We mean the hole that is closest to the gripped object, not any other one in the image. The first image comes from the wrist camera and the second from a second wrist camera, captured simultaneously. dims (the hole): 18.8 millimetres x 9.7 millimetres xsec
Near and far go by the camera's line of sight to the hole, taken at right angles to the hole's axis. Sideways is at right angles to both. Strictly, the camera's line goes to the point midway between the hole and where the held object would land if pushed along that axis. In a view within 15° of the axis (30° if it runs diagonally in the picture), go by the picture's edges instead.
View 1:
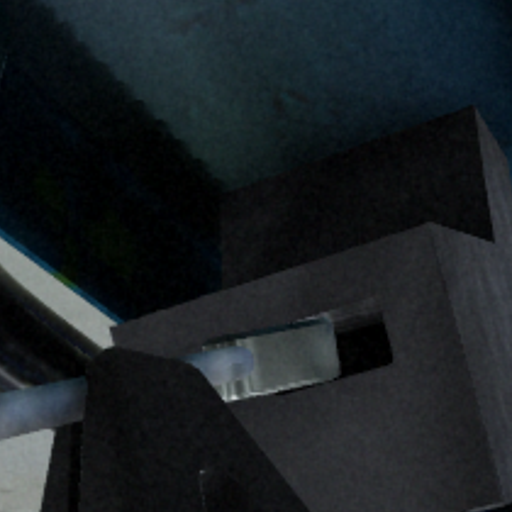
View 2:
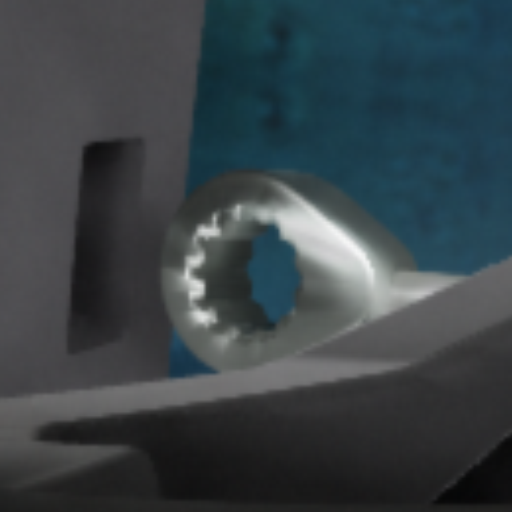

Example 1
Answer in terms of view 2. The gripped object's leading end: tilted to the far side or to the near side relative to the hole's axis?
Far side
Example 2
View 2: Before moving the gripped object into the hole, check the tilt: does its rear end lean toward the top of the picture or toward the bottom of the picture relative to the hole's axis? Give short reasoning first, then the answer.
Leading end at [184, 263]
20 mm back along its center line: [393, 286]
If it were straight, that would be at [399, 315]
The difference has a component of 26.7 px toward the top of the picture
At about 12.59 px/mm, that's 26.7 / 12.59 = 2.1 mm
Its rear end leans asin(2.1 / 20) = 6° that way, so its leading end points toward the bottom of the picture
Answer: Up
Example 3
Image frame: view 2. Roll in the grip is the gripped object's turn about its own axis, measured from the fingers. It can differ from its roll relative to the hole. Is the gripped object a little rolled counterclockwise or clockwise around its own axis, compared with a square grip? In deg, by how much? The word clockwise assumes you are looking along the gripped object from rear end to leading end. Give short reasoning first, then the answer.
Across its leading end, its midline runs from [182, 320] to [187, 207]
Square in the fingers, that would run from [193, 315] to [175, 210]
So it's rolled about 20° clockwise
Answer: Clockwise, 20 degrees
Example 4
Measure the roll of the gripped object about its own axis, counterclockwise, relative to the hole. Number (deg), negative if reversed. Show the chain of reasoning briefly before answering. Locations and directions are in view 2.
Across its leading end, its midline runs from [182, 320] to [187, 207]
Matched to the hole, that would run from [186, 319] to [183, 207]
So it's rolled about 7° clockwise
Answer: -7
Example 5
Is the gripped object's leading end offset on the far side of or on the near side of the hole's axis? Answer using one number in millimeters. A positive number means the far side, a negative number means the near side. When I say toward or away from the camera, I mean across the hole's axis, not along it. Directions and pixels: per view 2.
-0.4
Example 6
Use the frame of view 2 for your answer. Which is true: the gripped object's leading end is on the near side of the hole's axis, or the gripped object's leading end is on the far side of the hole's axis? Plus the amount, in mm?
Near side, 0.4 mm
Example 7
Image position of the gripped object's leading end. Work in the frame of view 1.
[302, 350]
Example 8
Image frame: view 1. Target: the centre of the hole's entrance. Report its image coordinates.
[325, 347]
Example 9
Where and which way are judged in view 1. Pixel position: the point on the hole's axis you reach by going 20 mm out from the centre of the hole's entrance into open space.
[268, 348]
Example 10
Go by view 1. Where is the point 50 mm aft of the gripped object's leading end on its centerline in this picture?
[68, 405]
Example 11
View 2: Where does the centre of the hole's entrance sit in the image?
[106, 244]
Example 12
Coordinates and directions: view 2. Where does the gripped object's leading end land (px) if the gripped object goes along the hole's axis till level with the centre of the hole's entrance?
[104, 242]
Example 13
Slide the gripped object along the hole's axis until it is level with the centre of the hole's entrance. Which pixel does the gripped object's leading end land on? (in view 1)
[324, 350]
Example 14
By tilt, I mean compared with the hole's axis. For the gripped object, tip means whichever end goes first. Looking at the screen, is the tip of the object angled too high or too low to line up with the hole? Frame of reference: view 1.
Too high
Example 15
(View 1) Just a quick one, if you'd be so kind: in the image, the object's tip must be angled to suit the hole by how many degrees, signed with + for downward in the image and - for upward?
+6°
